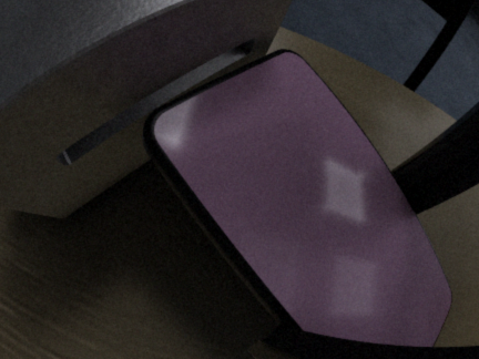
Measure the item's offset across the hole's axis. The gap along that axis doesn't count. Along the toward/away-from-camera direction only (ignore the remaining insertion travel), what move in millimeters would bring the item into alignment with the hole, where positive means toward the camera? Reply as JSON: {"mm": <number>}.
{"mm": 12.3}
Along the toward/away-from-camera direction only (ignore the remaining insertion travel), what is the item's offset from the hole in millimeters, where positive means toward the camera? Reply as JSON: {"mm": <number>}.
{"mm": -12.3}
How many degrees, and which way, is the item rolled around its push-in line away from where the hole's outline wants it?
9° clockwise.
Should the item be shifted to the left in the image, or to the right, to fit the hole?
It should be shifted to the left.
